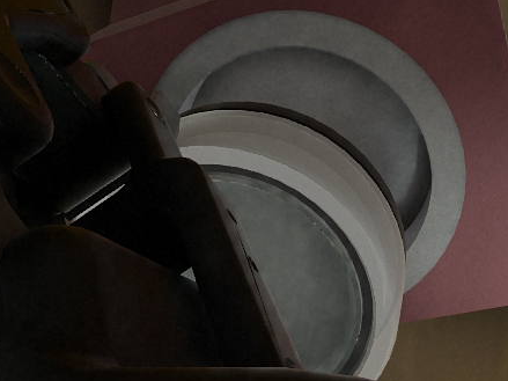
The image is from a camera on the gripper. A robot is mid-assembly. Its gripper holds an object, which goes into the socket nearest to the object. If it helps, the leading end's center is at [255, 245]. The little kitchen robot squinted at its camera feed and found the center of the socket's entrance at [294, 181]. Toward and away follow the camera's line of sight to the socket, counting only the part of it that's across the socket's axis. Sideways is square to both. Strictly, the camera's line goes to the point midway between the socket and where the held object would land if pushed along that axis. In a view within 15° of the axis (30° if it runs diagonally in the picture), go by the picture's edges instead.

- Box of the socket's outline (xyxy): [167, 45, 431, 295]
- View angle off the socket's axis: 26°
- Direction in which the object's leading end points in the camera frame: [0.23, -0.48, 0.84]
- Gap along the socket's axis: 33.3 mm
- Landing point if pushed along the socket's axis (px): [284, 188]
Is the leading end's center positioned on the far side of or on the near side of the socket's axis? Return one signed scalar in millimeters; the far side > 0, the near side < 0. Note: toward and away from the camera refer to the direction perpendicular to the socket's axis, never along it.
3.4
